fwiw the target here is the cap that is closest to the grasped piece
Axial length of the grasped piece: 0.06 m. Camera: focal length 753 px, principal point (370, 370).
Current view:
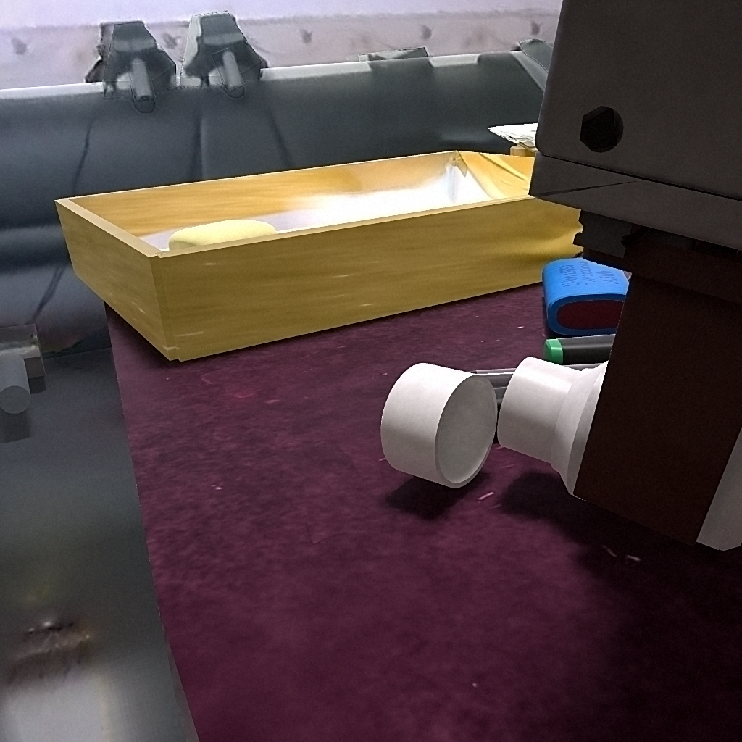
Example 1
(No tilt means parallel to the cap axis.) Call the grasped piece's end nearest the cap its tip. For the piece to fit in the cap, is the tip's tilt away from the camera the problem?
No
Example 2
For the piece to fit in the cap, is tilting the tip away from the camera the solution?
Yes
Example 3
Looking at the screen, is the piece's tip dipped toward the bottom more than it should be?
No
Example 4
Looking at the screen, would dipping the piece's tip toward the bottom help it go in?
Yes
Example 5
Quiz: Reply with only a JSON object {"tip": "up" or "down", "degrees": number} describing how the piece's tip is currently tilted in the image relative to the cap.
{"tip": "up", "degrees": 4}
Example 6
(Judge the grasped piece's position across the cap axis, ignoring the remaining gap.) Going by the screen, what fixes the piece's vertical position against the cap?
Bring it lower
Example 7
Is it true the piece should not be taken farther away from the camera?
Yes
